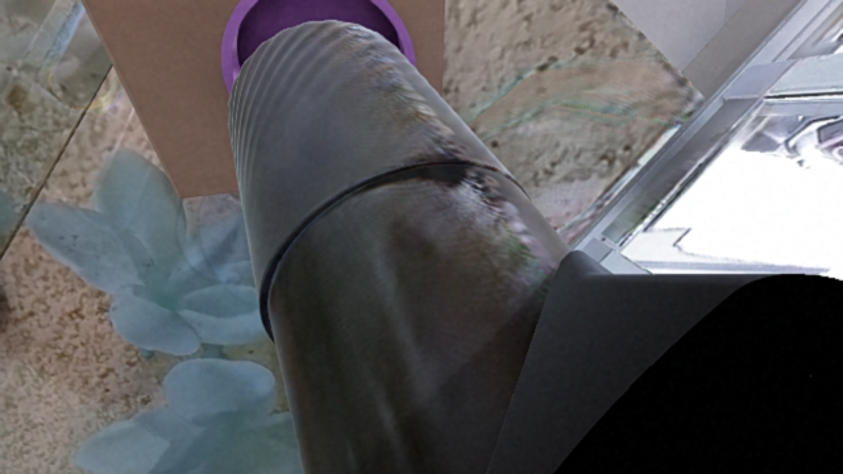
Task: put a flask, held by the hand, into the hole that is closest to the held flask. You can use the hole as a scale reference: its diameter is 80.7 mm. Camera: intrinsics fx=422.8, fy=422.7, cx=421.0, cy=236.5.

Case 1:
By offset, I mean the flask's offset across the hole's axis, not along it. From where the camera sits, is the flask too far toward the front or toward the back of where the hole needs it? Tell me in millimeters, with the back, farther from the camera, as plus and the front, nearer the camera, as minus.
+3.5 mm
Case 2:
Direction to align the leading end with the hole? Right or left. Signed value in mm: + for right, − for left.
-1.7
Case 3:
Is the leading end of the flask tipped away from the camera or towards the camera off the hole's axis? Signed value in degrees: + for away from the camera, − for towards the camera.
0
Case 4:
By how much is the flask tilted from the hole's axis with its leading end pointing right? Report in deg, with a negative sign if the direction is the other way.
-10
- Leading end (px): (332, 122)
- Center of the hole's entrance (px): (324, 78)
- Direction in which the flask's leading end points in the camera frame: [-0.37, -0.64, 0.67]
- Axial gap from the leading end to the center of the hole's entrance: 38.6 mm
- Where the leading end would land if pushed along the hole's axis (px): (328, 85)
